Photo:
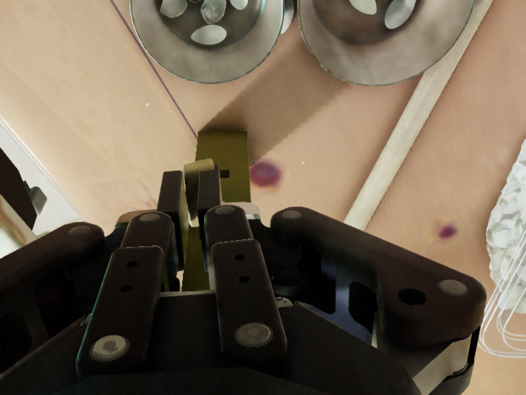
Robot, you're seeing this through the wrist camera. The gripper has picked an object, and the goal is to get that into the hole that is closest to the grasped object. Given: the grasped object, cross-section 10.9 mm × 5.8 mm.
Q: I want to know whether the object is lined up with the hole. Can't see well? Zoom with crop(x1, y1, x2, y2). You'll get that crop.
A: crop(130, 140, 270, 280)
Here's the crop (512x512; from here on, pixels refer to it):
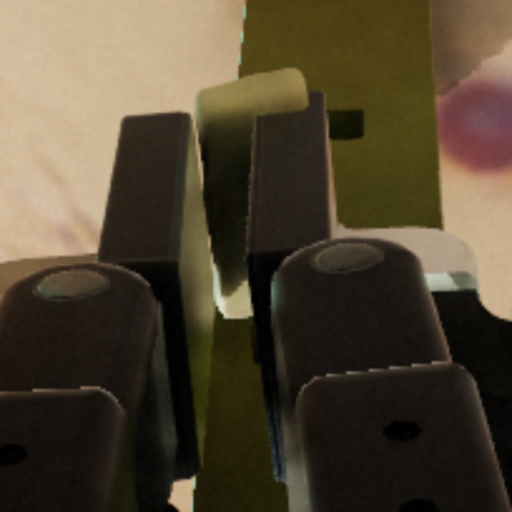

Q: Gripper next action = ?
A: Turn the object 9° clockwise, as seen from its tail end. Move the object 4.1 mm right. Then guide it straight in.
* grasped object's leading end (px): [265, 307]
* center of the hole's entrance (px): [307, 346]
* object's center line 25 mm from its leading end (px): [250, 103]
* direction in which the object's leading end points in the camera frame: [-0.01, 0.81, 0.59]
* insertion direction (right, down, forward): [-0.02, 0.82, 0.57]
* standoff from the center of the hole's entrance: 5.3 mm
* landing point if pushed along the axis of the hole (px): [267, 347]
